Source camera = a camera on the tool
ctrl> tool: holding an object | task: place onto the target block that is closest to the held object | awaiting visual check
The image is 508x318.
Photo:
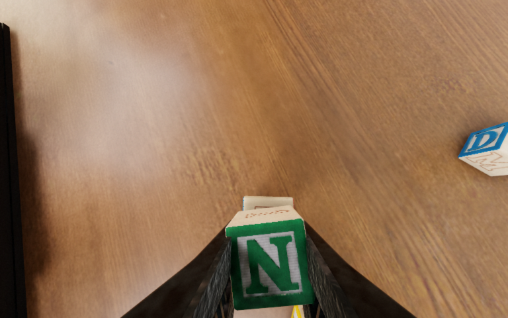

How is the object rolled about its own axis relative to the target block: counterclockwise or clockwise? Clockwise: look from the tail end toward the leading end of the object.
counterclockwise
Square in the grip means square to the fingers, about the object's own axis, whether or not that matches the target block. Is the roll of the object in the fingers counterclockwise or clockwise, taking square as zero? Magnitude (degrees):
7° counterclockwise
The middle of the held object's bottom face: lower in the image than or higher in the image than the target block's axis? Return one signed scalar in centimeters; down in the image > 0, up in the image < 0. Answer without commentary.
0.58
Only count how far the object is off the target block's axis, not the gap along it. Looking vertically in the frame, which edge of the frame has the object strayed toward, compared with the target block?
The bottom edge
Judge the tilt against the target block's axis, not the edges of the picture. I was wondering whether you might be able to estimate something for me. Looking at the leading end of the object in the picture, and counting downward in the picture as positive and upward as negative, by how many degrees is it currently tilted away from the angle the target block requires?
-7°
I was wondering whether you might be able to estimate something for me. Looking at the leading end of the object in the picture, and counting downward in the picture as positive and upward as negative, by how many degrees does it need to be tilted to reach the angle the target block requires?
+7°
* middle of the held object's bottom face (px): (268,236)
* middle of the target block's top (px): (267,223)
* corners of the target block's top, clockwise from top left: (242,196), (294,197), (295,253), (240,251)
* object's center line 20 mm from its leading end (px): (268,252)
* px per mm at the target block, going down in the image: 1.9
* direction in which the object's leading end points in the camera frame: [0.07, 0.10, 0.99]
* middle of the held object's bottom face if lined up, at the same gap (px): (268,224)
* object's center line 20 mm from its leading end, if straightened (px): (268,246)
